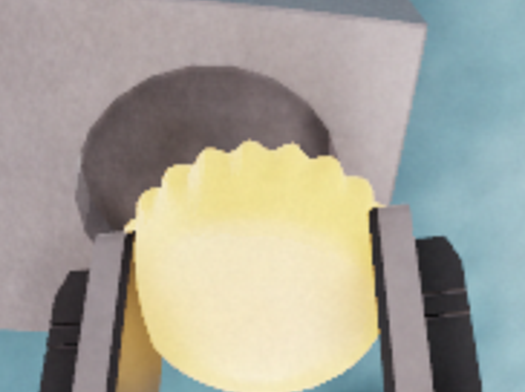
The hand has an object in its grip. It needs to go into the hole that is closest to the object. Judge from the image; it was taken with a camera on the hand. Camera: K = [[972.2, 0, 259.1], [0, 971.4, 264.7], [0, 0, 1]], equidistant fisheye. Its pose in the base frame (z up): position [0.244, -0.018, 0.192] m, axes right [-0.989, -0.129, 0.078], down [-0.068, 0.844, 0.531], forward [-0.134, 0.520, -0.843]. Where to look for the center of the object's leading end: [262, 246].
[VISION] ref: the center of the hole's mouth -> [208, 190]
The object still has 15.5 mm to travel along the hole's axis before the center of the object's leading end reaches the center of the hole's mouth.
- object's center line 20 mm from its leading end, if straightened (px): [273, 313]

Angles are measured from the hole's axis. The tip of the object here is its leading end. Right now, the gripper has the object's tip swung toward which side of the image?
Right

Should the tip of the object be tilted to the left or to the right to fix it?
The tip should be tilted to the left.
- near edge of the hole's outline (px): [192, 64]

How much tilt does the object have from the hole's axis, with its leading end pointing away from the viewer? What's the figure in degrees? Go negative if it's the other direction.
-7
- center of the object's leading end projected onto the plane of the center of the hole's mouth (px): [256, 203]

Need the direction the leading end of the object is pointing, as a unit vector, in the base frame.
[-0.09, -0.14, -0.99]
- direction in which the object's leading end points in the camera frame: [0.03, -0.63, 0.77]

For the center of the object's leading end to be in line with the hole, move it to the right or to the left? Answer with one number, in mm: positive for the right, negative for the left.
-8
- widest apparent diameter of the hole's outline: 266 px
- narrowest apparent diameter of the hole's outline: 234 px

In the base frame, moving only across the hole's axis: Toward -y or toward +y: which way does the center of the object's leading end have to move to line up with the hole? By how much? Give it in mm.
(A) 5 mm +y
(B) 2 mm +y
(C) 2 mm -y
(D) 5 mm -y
C
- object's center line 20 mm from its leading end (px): [258, 326]

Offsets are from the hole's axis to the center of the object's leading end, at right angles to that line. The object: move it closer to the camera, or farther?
Closer

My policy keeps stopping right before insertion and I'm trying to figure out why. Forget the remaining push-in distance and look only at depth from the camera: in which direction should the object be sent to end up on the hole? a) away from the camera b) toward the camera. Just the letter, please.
b

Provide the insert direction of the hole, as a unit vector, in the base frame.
[0.00, 0.00, -1.00]
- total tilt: 10 deg
